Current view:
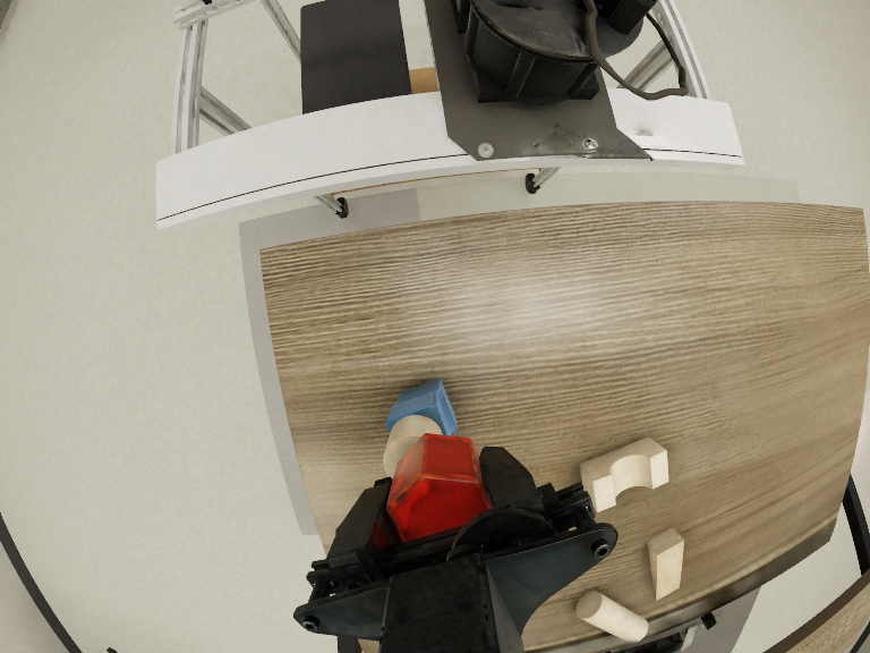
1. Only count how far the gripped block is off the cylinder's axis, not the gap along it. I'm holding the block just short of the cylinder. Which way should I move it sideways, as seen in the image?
Left.

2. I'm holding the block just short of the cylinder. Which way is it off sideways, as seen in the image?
Right.

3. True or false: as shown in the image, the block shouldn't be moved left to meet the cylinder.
False

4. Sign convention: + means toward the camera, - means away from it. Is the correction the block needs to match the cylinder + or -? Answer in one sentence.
The correction is +.

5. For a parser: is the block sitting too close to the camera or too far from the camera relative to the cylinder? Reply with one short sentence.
It is too far from the camera.

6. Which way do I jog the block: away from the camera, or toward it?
toward
